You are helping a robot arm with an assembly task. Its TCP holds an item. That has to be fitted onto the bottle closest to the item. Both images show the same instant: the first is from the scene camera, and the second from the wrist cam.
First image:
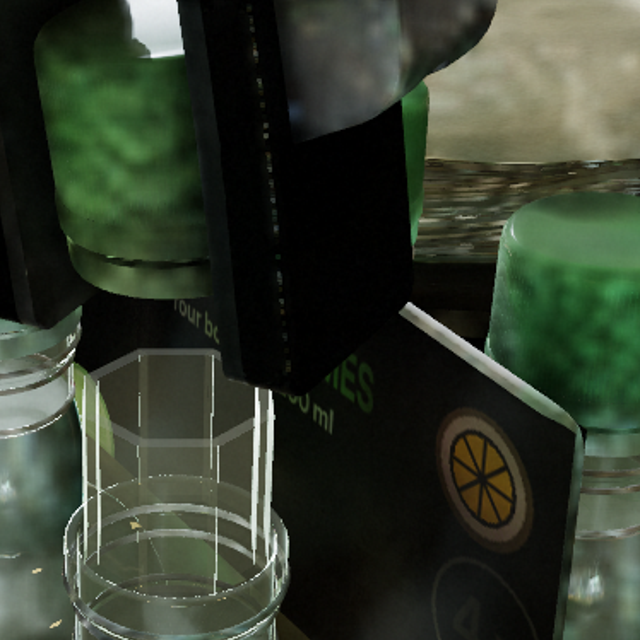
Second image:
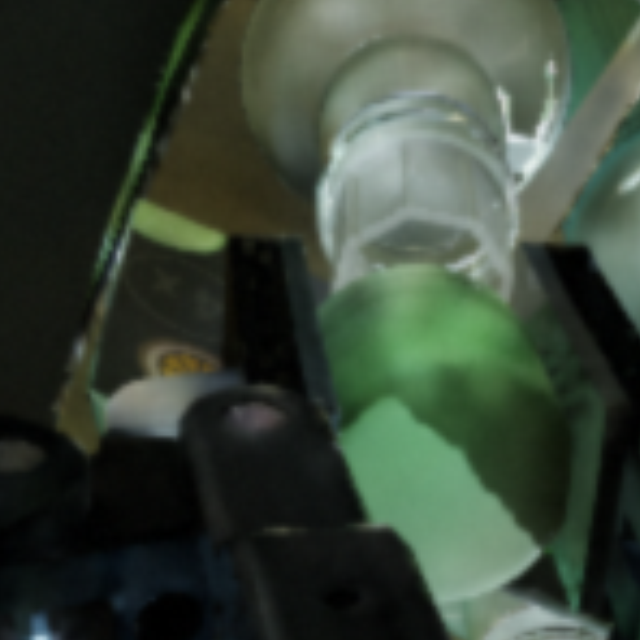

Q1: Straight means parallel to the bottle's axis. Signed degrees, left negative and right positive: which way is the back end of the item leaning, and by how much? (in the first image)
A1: -8°

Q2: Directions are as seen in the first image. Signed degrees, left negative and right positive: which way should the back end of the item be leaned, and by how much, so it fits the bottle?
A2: +8°

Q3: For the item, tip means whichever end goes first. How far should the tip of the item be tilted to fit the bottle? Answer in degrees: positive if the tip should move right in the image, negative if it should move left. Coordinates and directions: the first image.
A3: -8°

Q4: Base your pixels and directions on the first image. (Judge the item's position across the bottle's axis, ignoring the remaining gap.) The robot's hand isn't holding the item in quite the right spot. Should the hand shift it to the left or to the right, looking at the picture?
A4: It should shift it to the left.
